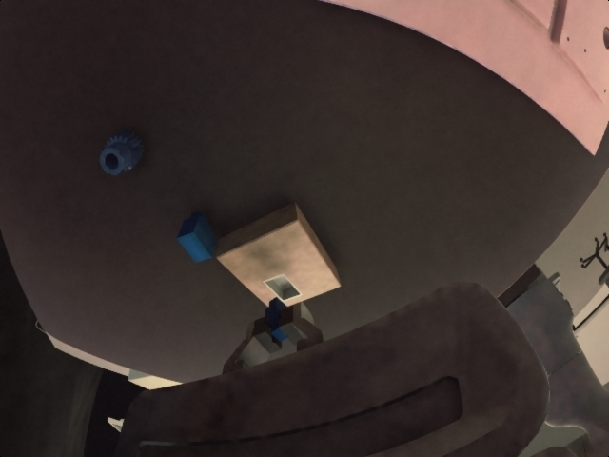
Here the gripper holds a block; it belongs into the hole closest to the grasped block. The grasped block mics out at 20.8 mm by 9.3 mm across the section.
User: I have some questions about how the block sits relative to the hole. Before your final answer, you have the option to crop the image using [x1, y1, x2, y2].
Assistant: [210, 250, 330, 370]
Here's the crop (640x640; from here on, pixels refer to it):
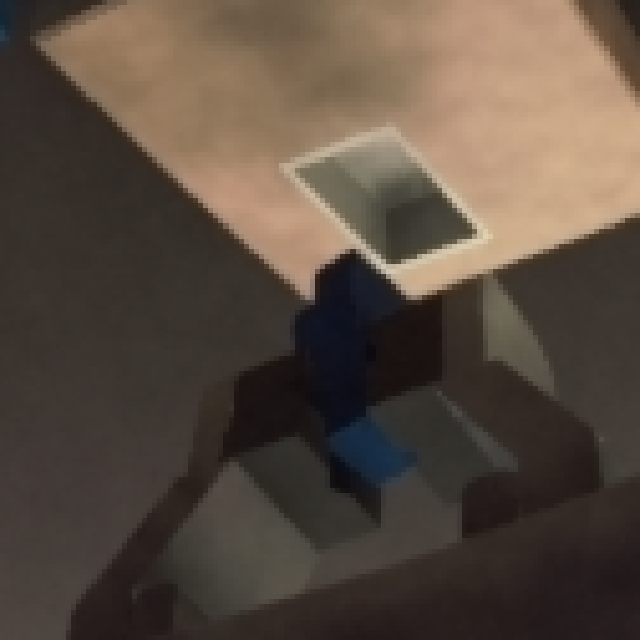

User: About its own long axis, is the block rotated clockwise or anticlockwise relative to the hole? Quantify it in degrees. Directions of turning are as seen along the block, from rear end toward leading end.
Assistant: 12° anticlockwise

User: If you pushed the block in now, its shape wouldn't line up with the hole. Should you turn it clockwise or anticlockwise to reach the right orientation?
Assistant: Turn it clockwise.

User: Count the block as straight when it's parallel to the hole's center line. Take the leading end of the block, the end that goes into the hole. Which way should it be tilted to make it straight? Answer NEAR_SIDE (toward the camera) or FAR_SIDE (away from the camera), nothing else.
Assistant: NEAR_SIDE

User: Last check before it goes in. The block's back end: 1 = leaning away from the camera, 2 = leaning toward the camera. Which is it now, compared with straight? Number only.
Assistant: 2

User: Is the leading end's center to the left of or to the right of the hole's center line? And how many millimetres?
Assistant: 1.8 mm left

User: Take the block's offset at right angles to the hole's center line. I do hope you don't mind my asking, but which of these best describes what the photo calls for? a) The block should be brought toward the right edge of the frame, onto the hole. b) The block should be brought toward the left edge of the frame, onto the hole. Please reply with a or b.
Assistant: a

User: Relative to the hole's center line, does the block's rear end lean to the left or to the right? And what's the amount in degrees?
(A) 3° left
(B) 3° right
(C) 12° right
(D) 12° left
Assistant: A

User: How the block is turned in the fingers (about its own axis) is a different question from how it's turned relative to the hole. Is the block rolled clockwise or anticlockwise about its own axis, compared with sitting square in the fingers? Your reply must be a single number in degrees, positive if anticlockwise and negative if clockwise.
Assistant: 12

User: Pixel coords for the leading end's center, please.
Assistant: (382, 302)

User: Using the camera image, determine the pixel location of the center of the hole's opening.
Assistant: (389, 203)

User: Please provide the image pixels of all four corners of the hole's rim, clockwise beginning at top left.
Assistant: (291, 170), (389, 131), (481, 234), (389, 267)

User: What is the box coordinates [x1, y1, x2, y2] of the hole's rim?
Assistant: [291, 131, 481, 267]

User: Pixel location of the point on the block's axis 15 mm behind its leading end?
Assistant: (379, 382)

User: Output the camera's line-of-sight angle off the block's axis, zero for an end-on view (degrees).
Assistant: 39

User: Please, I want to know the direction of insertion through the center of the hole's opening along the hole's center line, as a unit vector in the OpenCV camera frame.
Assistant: [-0.11, -0.63, 0.77]

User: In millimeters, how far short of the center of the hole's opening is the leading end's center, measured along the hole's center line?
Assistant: 17.4 mm

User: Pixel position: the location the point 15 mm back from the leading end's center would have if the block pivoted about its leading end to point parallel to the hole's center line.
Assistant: (389, 405)

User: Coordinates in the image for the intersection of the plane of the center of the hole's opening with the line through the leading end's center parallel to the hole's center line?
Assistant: (375, 194)

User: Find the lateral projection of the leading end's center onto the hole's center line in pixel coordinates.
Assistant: (397, 311)
